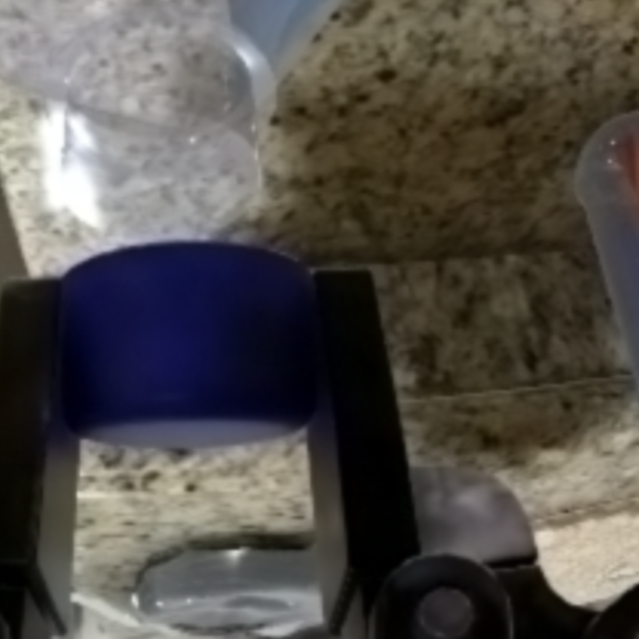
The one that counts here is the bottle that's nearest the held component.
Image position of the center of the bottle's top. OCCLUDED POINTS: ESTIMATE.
(160,182)

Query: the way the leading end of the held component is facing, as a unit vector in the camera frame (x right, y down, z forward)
[-0.02, -0.90, 0.43]

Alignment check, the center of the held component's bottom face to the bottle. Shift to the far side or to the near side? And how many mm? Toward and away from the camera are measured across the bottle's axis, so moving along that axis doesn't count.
4 mm to the near side

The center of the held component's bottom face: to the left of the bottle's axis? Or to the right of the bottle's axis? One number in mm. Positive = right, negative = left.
3

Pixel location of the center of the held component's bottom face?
(185,285)

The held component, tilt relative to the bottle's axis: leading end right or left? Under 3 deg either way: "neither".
neither

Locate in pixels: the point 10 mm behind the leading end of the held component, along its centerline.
(187,365)

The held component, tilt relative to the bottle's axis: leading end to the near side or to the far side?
near side

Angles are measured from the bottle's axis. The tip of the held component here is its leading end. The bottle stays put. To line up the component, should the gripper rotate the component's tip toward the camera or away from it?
Rotate the tip 14.9° away from the camera.

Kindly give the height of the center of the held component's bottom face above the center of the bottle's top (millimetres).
13
